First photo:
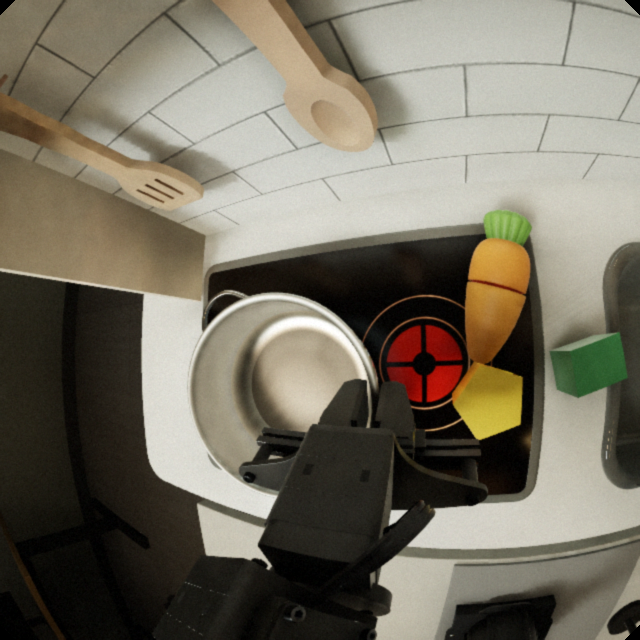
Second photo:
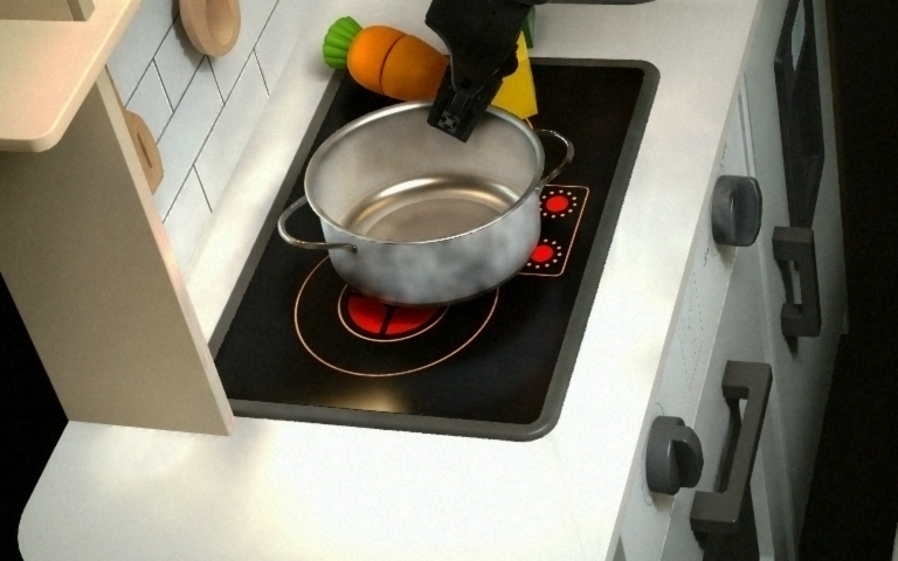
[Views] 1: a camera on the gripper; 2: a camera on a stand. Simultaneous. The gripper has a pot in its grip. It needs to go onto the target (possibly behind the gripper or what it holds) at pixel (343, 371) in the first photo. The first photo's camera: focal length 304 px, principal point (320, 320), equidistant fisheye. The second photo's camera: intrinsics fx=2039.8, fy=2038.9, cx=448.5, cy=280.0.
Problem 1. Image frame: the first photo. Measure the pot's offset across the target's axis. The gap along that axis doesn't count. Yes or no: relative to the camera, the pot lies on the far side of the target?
Yes
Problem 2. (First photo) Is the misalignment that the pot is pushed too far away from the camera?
Yes
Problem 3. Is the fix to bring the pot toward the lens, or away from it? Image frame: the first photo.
Toward the lens, 29 mm.
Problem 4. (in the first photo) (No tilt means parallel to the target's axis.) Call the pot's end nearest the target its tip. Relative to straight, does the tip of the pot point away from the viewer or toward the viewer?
away
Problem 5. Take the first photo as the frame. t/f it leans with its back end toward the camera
true
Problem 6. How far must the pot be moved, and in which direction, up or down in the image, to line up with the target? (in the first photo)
5 mm up
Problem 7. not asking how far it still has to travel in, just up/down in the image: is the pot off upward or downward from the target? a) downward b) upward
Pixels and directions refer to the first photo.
a
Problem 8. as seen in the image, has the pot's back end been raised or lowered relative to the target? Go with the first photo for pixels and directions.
it's been lowered.
